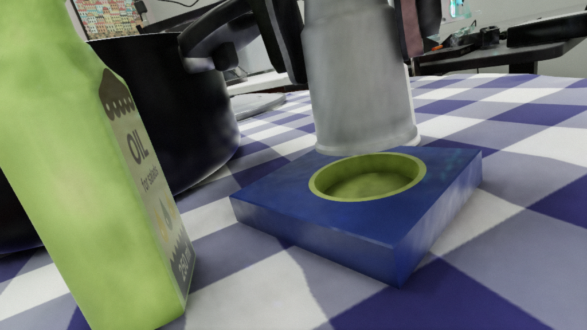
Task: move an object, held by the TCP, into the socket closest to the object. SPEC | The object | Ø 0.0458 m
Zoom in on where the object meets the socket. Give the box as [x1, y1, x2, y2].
[240, 0, 520, 280]
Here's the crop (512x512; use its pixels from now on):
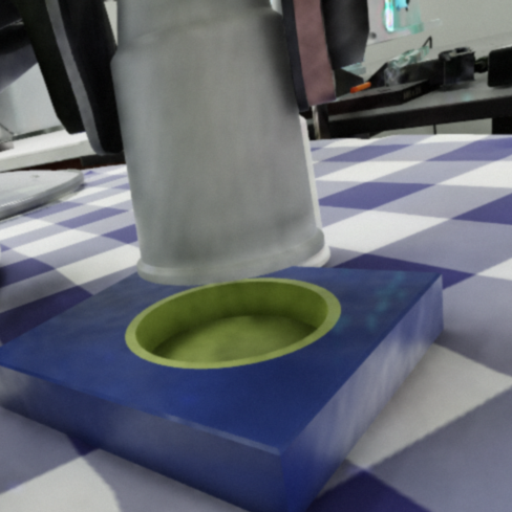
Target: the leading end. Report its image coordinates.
[227, 256]
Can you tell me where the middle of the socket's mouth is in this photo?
[227, 316]
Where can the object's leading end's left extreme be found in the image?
[138, 271]
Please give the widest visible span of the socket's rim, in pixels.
195
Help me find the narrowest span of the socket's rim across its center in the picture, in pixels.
76
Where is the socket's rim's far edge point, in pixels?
[222, 284]
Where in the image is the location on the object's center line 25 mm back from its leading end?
[211, 156]
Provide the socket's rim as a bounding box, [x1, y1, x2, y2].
[135, 281, 327, 362]
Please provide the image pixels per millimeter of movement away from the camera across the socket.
1.6
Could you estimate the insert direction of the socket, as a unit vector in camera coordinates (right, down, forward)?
[0.23, 0.91, 0.33]
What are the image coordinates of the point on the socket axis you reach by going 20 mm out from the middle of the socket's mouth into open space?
[214, 242]
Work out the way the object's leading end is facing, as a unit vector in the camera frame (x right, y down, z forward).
[0.21, 0.94, 0.28]
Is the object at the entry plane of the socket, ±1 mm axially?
no
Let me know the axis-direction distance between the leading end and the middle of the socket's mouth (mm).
14.5
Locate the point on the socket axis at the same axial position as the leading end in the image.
[217, 263]
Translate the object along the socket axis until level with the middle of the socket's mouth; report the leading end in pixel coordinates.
[236, 308]
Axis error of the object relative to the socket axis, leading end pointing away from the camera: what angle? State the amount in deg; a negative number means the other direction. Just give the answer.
-3
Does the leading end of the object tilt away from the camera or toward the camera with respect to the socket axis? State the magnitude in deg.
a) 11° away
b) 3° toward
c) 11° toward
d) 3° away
b
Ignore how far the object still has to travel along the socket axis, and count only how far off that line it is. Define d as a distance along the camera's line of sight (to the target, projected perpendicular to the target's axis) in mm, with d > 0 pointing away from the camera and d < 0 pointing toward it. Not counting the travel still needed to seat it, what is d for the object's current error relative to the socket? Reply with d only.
4.4
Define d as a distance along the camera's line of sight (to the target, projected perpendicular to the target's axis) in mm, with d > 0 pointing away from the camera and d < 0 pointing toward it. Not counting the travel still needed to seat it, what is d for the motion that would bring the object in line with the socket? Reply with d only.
-4.4
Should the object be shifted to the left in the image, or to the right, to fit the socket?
It should be shifted to the left.
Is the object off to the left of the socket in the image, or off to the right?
It's off to the right.
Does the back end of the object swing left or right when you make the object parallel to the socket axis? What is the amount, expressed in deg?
1° left
